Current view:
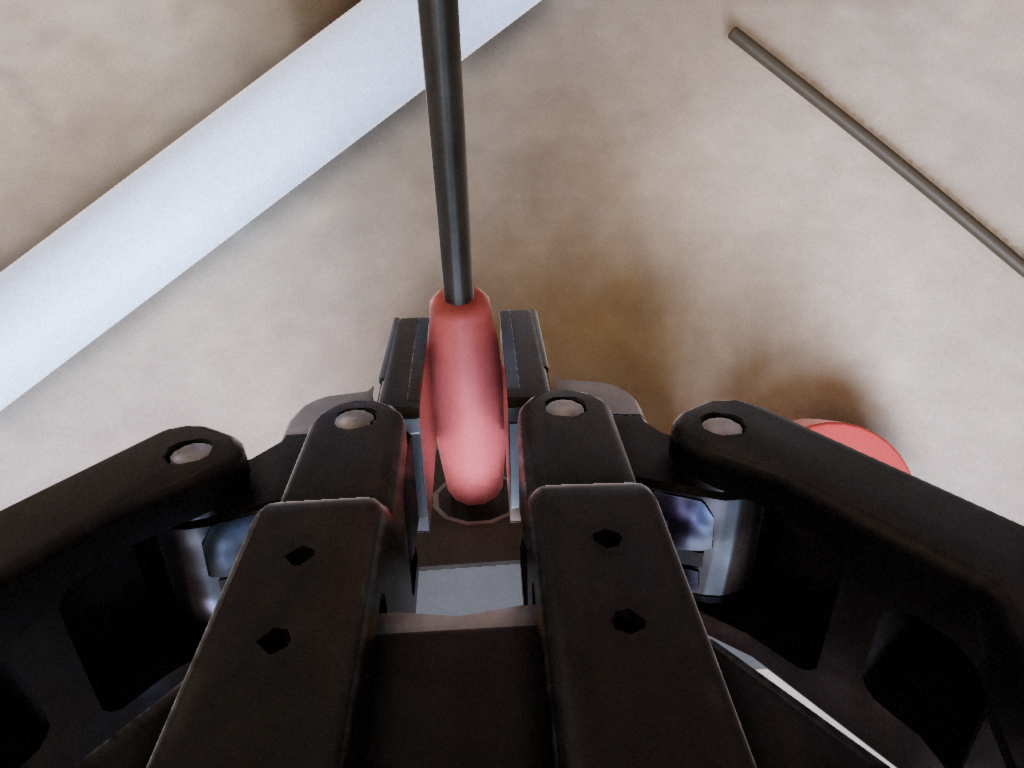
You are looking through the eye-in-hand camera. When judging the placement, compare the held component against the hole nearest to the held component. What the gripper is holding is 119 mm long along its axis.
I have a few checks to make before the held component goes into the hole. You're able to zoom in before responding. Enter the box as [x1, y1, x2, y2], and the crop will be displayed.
[280, 310, 630, 660]
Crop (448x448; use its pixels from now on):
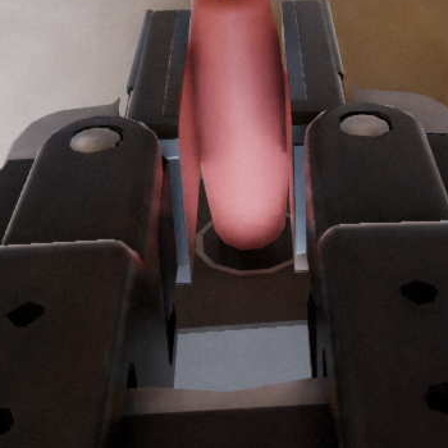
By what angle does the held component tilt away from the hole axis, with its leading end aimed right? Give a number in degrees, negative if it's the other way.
+1
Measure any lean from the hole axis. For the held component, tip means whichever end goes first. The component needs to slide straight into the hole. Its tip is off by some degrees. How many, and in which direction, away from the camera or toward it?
20 degrees, away from the camera.
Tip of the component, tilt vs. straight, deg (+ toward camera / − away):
-20°
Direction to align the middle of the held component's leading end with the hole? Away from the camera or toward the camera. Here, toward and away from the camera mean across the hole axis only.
away
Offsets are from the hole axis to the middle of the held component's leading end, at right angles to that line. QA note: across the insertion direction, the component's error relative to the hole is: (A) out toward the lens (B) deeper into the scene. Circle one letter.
A
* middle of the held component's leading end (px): (250, 227)
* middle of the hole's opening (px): (253, 239)
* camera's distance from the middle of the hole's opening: 15.0 cm
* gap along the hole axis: 2.8 mm
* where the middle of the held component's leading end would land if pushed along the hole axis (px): (251, 241)
